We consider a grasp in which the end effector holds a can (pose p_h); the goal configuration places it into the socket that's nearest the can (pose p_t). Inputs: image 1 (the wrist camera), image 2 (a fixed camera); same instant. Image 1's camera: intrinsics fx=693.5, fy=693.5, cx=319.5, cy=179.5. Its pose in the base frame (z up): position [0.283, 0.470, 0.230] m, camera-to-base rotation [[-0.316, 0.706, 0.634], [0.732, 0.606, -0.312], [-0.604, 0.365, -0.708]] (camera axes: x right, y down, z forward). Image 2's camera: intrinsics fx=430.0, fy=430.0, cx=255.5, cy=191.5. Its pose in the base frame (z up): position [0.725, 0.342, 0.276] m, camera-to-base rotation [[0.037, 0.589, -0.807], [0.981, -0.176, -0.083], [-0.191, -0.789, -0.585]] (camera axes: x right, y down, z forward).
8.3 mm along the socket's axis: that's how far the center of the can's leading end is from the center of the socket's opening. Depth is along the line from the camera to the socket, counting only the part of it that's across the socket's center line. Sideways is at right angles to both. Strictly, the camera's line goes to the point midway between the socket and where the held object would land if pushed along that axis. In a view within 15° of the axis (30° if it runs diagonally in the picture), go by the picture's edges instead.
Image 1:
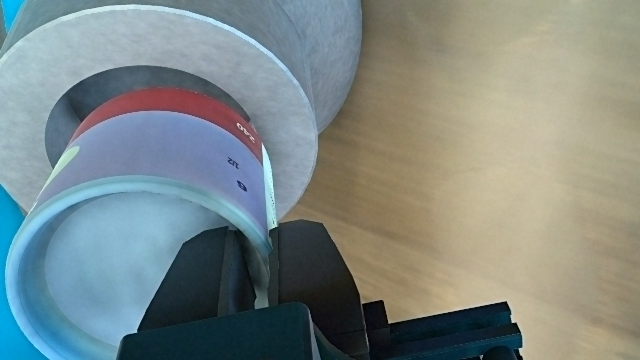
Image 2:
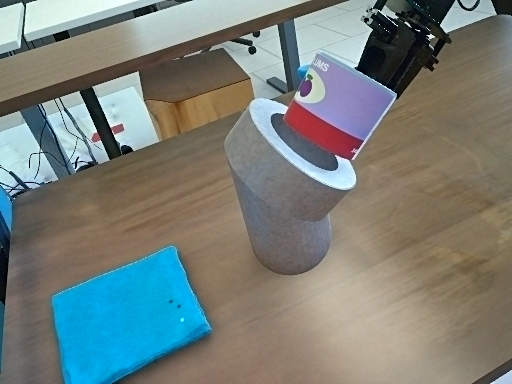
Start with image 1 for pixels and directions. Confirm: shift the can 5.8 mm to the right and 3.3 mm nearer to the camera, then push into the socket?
No. That move goes the wrong way. Tilt the can's tail end 3° to the right and 12° further from the camera, pivoting on its leading end. Shift the can 5.8 mm to the left and 3.3 mm nearer to the camera. Then slide it straight in.
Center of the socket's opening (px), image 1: (154, 152)
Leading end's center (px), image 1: (170, 180)
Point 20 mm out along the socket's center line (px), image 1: (149, 197)
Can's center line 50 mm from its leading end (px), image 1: (149, 282)
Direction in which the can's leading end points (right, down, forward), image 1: [-0.08, -0.51, 0.86]
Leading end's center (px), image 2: (318, 138)
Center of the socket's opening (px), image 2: (305, 141)
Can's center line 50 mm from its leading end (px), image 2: (353, 79)
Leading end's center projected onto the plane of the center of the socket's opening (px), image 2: (311, 146)
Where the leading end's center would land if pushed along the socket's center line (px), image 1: (172, 162)
